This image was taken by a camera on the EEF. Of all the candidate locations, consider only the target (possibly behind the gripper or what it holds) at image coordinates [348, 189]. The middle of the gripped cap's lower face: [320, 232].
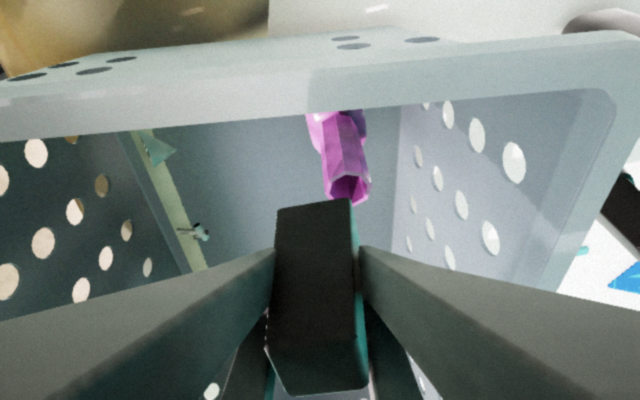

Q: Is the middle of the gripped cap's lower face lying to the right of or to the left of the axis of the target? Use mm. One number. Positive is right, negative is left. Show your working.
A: Leading end at [320, 232], target at [348, 189]
Gap along the axis ≈ 22.0 mm
Pushed straight on, it lands at [316, 182]
Its miss has a component of 30.5 px left
Scale that way ≈ 3.18 px/mm
Offset = 30.5 / 3.18 = 9.6 mm
Answer: -9.6

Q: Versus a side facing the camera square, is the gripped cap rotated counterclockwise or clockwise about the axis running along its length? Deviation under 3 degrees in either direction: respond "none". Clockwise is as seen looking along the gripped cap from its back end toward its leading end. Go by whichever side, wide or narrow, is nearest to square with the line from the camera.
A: counterclockwise

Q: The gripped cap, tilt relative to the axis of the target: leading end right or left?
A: right

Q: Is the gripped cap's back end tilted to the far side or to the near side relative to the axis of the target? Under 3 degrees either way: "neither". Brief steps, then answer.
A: Leading end at [320, 232]
30 mm back along its center line: [319, 325]
If it were straight, that would be at [328, 335]
The difference has a component of 9.2 px to the near side
At about 2.7 px/mm, that's 9.2 / 2.7 = 3.4 mm
Its back end leans asin(3.4 / 30) = 7° that way, so its leading end points to the far side
Answer: near side

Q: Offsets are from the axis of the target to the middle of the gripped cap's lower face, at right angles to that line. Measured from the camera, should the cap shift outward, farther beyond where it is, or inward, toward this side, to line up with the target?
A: Outward

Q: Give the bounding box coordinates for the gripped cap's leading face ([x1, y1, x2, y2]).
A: [275, 196, 362, 264]

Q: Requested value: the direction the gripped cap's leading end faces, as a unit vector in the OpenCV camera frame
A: [0.01, -0.55, 0.83]
